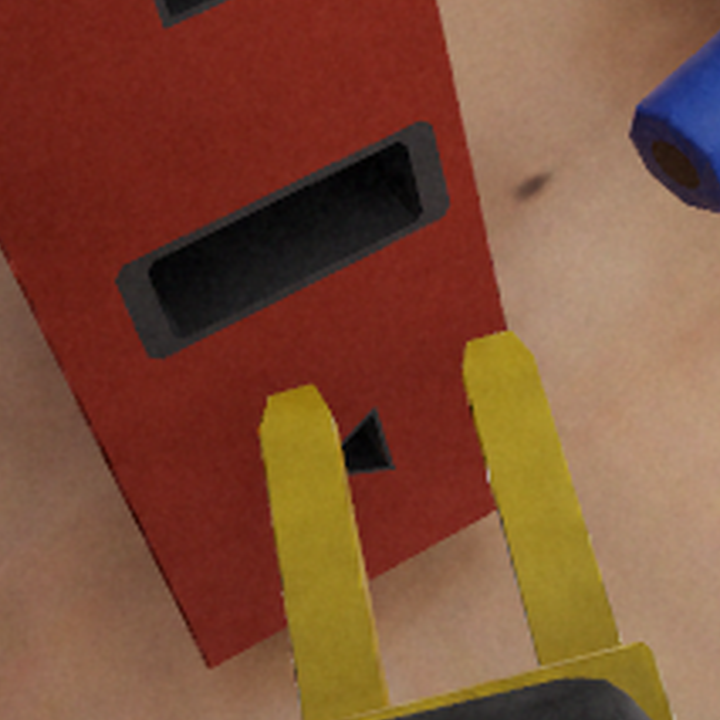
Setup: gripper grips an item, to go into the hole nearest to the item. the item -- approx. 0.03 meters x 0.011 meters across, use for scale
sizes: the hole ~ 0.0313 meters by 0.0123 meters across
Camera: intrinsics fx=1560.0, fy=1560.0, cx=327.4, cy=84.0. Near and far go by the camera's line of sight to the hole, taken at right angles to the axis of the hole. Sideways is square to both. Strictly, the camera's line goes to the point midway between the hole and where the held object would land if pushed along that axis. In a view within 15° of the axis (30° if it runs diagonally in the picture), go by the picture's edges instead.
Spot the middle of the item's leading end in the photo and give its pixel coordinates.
[390, 365]
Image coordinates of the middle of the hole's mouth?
[290, 240]
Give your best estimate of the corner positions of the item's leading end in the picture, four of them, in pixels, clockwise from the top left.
[261, 393], [515, 323], [518, 338], [268, 406]
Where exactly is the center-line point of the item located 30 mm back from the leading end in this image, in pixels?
[460, 673]
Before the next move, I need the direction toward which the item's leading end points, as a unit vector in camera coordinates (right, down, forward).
[-0.16, -0.70, 0.70]
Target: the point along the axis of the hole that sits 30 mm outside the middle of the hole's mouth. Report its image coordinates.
[417, 422]
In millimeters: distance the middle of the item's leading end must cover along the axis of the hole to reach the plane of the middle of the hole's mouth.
27.3 mm
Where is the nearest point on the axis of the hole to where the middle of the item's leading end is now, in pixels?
[404, 404]
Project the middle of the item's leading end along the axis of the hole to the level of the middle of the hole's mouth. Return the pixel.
[275, 203]
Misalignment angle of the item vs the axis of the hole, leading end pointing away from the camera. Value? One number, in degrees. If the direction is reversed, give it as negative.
-3.7
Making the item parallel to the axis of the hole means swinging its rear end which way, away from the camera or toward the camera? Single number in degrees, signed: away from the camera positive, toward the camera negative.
-3.7
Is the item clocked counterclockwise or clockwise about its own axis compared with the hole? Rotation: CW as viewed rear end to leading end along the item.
Counterclockwise
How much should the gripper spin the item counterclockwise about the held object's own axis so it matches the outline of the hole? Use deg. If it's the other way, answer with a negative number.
-3.1
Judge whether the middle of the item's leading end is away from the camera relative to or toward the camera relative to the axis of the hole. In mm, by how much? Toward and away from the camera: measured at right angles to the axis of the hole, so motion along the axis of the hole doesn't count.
Toward, 5.8 mm
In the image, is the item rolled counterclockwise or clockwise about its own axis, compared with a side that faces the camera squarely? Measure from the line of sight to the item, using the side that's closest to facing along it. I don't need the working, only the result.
Counterclockwise
